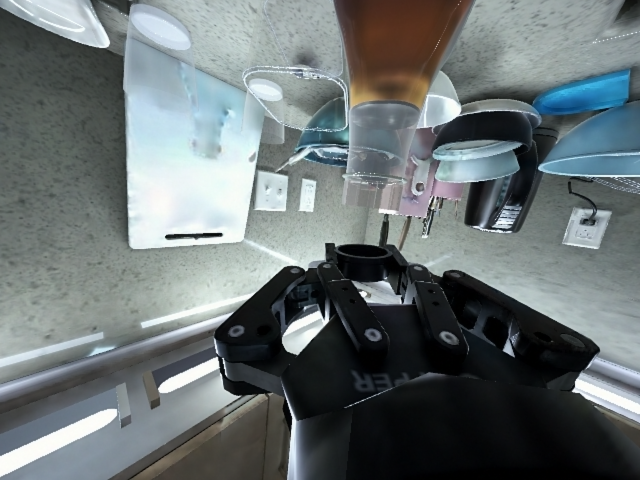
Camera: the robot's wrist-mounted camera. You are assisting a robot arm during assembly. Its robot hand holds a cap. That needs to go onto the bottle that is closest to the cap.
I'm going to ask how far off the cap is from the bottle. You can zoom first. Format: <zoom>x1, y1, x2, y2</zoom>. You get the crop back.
<zoom>300, 170, 420, 290</zoom>
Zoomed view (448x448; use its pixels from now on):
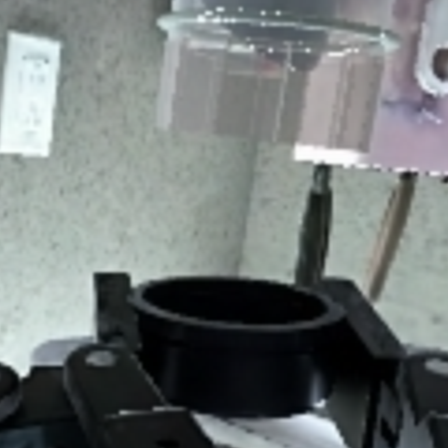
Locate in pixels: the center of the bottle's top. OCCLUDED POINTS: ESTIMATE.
(260, 139)
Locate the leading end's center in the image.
(233, 298)
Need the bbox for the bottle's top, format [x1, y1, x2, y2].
[156, 127, 369, 153]
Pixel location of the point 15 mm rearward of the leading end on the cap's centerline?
(228, 372)
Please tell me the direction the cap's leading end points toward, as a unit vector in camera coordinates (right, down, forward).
[0.02, -0.98, -0.21]
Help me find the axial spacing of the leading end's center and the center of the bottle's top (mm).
30.8 mm
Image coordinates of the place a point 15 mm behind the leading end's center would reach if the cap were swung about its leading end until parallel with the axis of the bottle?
(221, 372)
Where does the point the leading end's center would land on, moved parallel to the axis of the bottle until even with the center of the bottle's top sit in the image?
(258, 138)
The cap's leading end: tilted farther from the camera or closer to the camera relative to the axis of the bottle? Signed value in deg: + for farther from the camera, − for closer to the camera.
-2
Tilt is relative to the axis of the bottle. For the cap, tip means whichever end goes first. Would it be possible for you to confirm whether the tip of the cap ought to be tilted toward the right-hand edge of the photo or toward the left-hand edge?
It ought to be tilted toward the right-hand edge.
